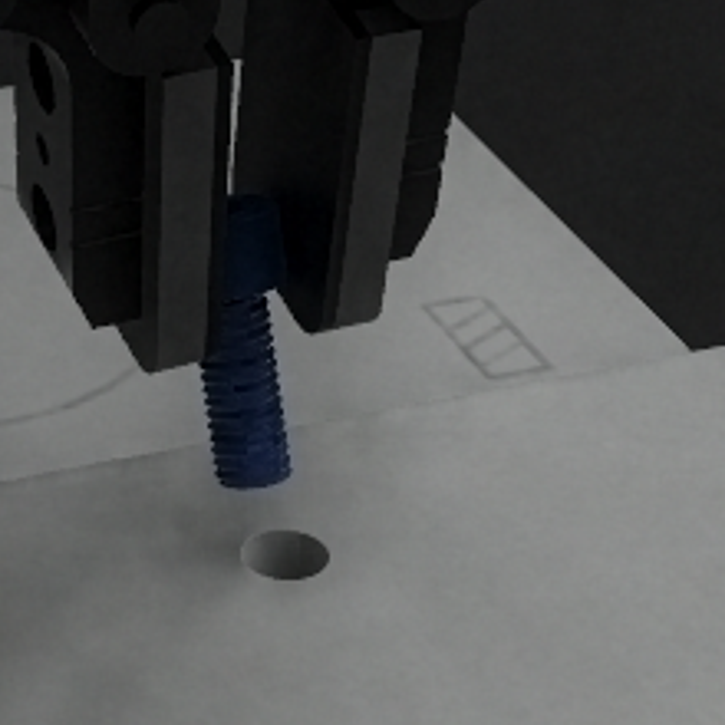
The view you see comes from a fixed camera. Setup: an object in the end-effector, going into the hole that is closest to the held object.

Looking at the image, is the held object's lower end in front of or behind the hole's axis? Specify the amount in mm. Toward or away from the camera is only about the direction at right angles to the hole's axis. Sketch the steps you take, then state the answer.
Bottom at (254, 477), hole at (285, 553)
Gap along the axis ≈ 7.9 mm
Pushed straight in, it lands at (251, 540)
Its miss has a component of 11.1 px away from the viewer
Scale that way ≈ 5.44 px/mm
Offset = 11.1 / 5.44 = 2.0 mm
=> 2.0 mm behind
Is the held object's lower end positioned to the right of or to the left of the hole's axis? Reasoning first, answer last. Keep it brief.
Bottom at (254, 477), hole at (285, 553)
Gap along the axis ≈ 7.9 mm
Pushed straight in, it lands at (251, 540)
Its miss has a component of 34.5 px to the left
Scale that way ≈ 9.6 px/mm
Offset = 34.5 / 9.6 = 3.6 mm
=> left
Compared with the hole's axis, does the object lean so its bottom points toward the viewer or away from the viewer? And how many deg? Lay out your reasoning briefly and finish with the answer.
If it were straight, the object would be seen about 57° from end-on
It's seen about 73° from end-on
Its top leans 73 - 57 = 16° away from the viewer, so its bottom points toward the viewer
=> 16° toward
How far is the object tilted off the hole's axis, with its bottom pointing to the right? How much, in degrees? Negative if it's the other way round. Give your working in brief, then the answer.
Bottom at (254, 477)
20 mm back along its center line: (226, 285)
If it were straight, that would be at (261, 306)
The difference has a component of 36.6 px to the left
At about 10.16 px/mm, that's 36.6 / 10.16 = 3.6 mm
Its top leans asin(3.6 / 20) = 10° that way, so its bottom points to the right
=> 10
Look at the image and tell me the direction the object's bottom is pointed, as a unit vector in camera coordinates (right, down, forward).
[0.08, 0.89, 0.45]
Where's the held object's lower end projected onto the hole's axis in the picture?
(288, 490)
